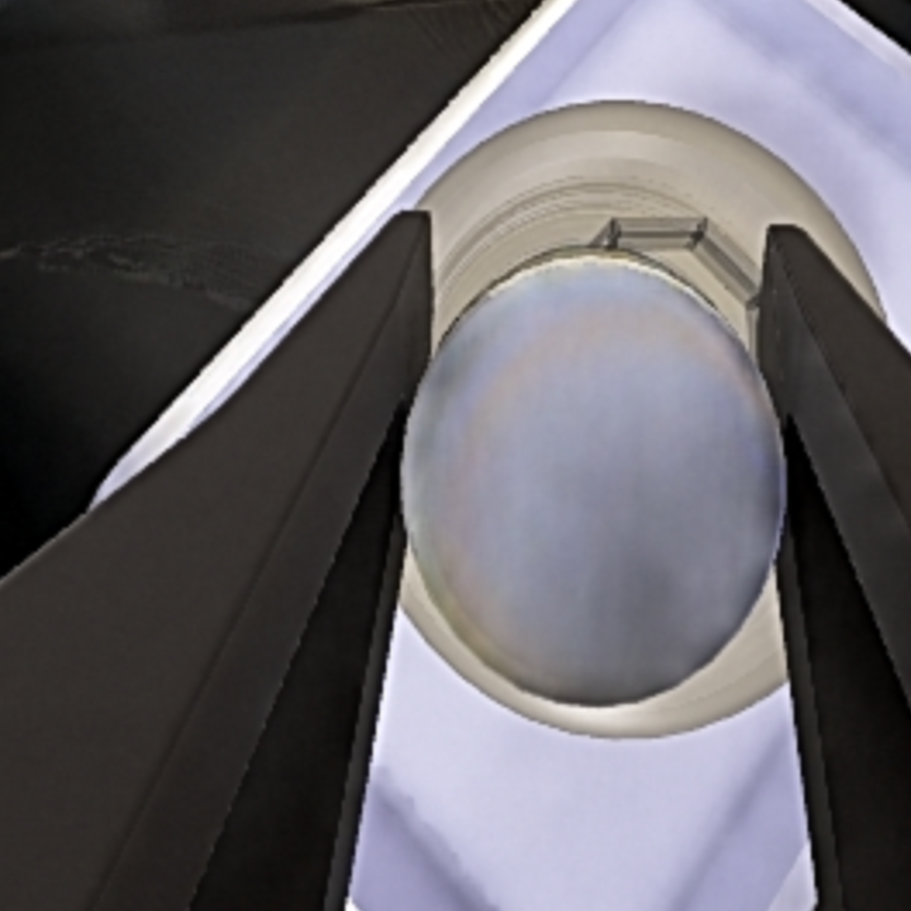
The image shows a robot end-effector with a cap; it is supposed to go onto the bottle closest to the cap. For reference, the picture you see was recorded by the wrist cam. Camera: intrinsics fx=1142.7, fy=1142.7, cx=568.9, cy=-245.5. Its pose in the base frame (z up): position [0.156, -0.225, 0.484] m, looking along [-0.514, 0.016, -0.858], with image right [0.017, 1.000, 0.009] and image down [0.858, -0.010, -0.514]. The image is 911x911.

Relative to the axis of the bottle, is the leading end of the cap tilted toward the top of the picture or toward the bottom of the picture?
up

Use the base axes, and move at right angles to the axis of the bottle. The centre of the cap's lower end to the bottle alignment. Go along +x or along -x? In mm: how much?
-x, 8.7 mm

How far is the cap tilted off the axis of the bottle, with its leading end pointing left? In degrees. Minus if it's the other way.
-1.0

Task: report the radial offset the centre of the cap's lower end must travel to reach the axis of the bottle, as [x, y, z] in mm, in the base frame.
[-8.7, 7.9, 0.0]

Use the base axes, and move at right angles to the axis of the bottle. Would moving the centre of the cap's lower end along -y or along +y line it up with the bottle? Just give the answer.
+y

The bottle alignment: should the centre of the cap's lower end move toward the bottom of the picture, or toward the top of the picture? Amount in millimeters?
up, 8.9 mm

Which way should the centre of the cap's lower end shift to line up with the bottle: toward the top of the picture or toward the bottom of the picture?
up

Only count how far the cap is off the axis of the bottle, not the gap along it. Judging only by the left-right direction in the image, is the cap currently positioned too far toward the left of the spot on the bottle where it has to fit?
Yes

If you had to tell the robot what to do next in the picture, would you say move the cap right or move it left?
I'd say move it right.

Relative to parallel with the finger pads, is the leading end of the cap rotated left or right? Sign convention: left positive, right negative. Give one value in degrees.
-0.1

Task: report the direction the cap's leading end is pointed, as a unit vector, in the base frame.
[-0.07, 0.02, -1.00]

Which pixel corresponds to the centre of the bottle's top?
[665, 343]

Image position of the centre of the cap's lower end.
[591, 446]

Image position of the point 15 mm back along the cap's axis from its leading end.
[592, 463]

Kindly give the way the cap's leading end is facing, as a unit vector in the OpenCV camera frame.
[0.01, 0.45, 0.89]

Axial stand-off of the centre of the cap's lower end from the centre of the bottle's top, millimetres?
Can't tell exactly when looking along the axis: about 5 to 19 mm. A side view would help.

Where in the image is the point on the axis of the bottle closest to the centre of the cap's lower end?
[672, 336]

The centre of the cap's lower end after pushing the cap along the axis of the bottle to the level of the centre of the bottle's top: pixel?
[589, 446]
